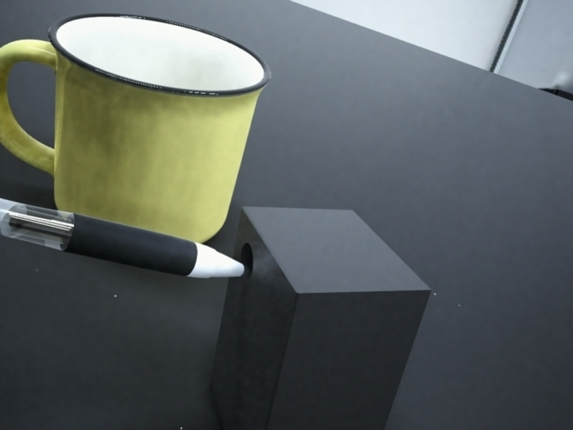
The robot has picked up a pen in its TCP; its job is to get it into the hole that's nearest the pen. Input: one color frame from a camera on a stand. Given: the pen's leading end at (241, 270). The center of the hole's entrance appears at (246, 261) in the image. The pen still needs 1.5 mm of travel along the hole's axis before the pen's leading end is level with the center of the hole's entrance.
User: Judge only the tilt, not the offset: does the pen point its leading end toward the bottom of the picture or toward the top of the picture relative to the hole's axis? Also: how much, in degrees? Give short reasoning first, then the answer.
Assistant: Leading end at (241, 270)
50 mm back along its center line: (82, 235)
If it were straight, that would be at (70, 271)
The difference has a component of 35.9 px toward the top of the picture
At about 3.7 px/mm, that's 35.9 / 3.7 = 9.7 mm
Its rear end leans asin(9.7 / 50) = 11° that way, so its leading end points toward the bottom of the picture
Final answer: Down, 11 deg

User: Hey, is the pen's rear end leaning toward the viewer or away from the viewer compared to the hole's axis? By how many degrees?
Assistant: Toward, 13 deg

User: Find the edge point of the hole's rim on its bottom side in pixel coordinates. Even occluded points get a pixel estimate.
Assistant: (246, 281)

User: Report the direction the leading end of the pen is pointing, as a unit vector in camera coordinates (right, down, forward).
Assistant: [0.80, 0.24, 0.56]

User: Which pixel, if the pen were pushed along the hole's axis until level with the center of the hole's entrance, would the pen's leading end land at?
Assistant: (245, 270)

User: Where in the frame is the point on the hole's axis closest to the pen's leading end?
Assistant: (241, 261)
